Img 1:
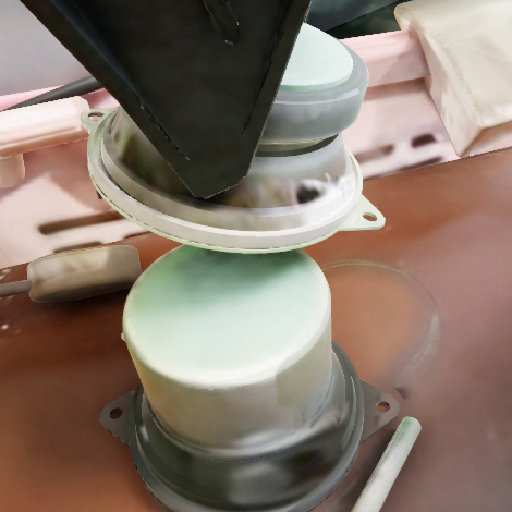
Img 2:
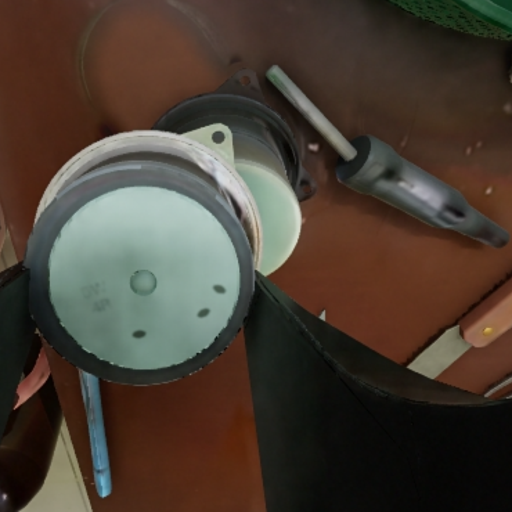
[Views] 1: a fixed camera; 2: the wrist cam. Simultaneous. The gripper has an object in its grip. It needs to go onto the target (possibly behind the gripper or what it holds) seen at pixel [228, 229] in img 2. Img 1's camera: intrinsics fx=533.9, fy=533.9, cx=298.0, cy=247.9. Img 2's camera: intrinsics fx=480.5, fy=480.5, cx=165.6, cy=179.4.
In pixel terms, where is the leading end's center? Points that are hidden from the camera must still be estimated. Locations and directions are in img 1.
(229, 167)
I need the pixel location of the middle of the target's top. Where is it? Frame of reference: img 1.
(226, 293)
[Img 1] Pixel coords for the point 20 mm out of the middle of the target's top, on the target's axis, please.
(215, 235)
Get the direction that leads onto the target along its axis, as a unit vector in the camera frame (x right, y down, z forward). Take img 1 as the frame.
[0.05, 0.76, 0.65]
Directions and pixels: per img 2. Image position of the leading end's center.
(148, 241)
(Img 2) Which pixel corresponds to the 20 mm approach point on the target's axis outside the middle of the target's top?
(233, 259)
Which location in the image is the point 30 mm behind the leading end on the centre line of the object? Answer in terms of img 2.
(143, 275)
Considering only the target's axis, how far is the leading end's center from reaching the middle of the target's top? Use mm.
20.7 mm
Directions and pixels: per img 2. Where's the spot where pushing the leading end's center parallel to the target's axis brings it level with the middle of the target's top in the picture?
(152, 212)
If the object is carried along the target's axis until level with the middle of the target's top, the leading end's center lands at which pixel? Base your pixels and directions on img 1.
(238, 224)
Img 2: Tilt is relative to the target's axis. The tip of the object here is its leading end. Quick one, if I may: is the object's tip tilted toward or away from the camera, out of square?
Away
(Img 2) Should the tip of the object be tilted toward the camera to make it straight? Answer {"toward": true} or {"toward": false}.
{"toward": true}
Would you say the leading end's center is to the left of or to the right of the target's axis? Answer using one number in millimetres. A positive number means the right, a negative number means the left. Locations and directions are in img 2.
-28.7
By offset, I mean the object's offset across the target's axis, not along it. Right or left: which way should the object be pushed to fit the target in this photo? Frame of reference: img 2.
It should be pushed to the right.
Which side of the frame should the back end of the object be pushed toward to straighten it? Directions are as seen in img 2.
Left
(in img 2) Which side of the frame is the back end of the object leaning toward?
Right
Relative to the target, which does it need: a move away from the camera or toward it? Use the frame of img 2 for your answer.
away
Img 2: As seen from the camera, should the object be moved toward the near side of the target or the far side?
far
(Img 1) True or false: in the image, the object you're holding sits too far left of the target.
False
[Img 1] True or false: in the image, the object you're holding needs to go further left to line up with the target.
True
